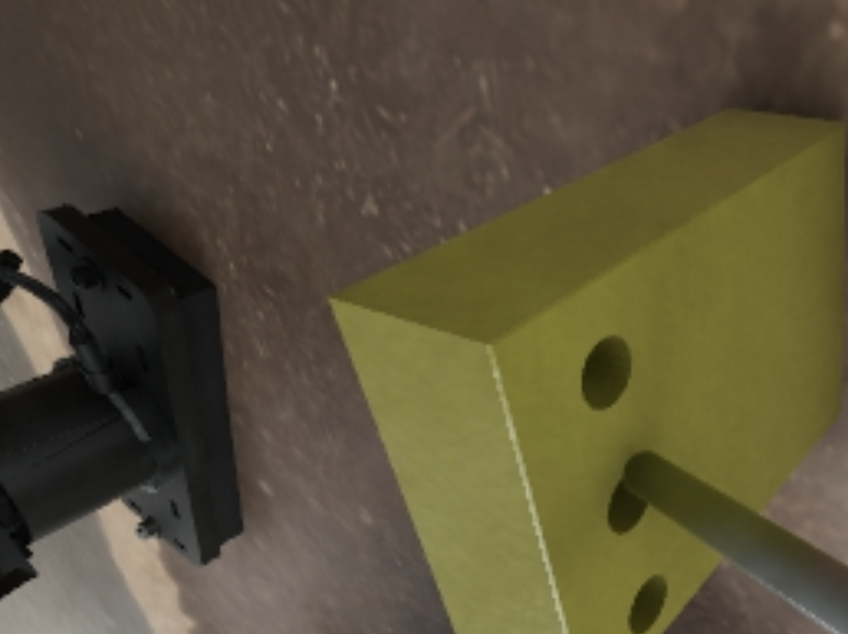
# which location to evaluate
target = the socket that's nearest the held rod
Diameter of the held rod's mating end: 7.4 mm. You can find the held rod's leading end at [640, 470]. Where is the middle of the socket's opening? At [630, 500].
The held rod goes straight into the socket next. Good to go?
No. Swing the held rod's back end 8 degrees toward the top of the picture and 27 degrees further from the camera, pivoting on its leading end. Shift the held rod 5.2 mm toward the bottom of the picture and 2.7 mm further from the camera. Then push it straight in.
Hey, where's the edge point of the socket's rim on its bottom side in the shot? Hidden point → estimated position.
[617, 534]
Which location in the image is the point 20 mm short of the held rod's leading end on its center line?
[702, 510]
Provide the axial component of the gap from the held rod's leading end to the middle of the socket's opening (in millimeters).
1.5
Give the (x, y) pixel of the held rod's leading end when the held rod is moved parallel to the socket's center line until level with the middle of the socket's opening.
[633, 468]
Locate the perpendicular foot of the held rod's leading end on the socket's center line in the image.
[637, 503]
